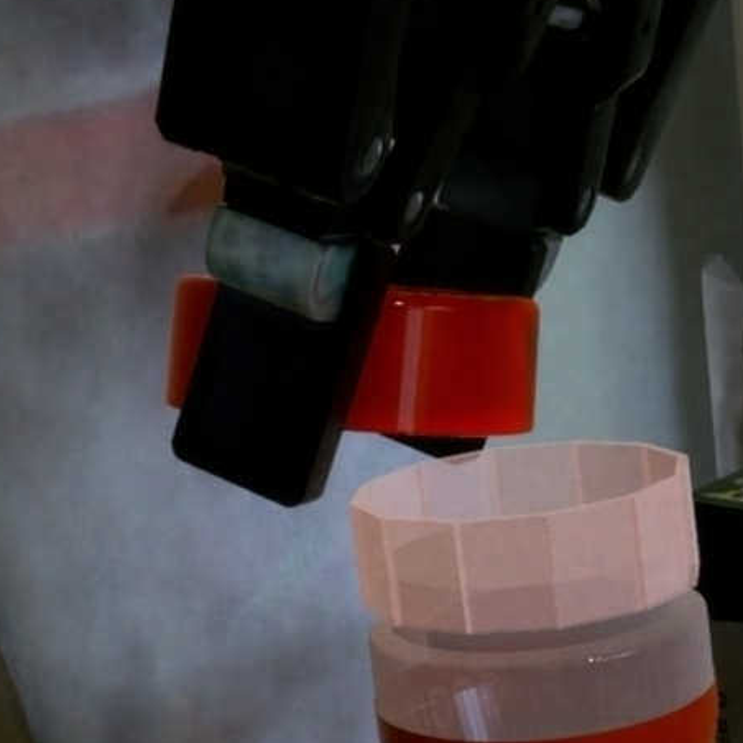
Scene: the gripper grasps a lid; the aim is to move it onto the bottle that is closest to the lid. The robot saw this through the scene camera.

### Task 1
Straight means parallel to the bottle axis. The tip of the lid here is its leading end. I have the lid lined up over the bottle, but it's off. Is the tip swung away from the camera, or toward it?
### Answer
Toward the camera.

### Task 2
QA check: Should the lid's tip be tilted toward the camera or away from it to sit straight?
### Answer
The tip should be tilted 6° away from the camera.

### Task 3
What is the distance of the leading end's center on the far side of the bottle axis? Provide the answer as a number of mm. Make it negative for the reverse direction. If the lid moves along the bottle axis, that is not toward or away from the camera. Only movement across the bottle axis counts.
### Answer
13.0

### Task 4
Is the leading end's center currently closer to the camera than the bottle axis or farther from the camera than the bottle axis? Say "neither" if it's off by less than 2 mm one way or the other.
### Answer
farther

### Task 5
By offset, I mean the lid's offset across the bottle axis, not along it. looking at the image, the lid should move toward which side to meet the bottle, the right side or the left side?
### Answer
the right side

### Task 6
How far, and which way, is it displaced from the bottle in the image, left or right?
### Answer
23.1 mm left

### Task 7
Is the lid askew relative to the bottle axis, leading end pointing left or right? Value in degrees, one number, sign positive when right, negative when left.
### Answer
-11

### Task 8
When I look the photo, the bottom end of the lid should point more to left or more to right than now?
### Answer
right

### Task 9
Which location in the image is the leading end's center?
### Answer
(348, 417)

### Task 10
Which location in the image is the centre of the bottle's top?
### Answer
(518, 479)

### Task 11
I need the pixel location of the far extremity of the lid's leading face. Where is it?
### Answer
(349, 405)

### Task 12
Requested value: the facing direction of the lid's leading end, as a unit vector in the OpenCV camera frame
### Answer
[-0.07, 1.00, 0.05]

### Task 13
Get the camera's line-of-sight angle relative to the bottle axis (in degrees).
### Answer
78°

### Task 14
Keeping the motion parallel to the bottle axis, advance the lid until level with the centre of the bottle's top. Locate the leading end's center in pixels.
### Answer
(356, 480)
